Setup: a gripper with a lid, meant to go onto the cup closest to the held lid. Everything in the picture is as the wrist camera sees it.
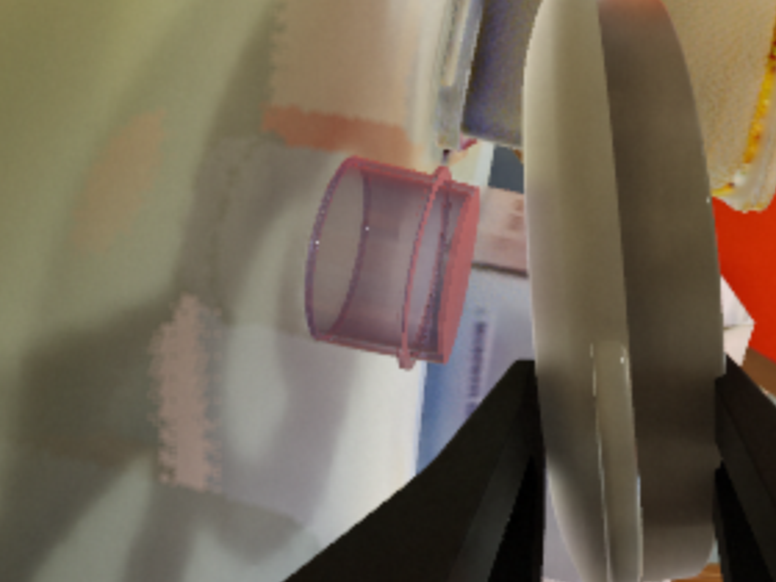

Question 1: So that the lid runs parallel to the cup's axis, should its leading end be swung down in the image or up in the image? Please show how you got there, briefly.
Leading end at (541, 293)
20 mm back along its center line: (634, 287)
If it were straight, that would be at (632, 309)
The difference has a component of 22.6 px up in the image
At about 4.59 px/mm, that's 22.6 / 4.59 = 4.9 mm
Its rear end leans asin(4.9 / 20) = 14° that way, so its leading end points down in the image
So: Up
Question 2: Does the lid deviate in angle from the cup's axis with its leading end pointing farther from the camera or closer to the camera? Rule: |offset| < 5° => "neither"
neither
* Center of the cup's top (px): (461, 275)
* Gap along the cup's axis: 18.0 mm
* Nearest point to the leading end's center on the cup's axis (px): (541, 291)
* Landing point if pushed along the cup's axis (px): (459, 277)
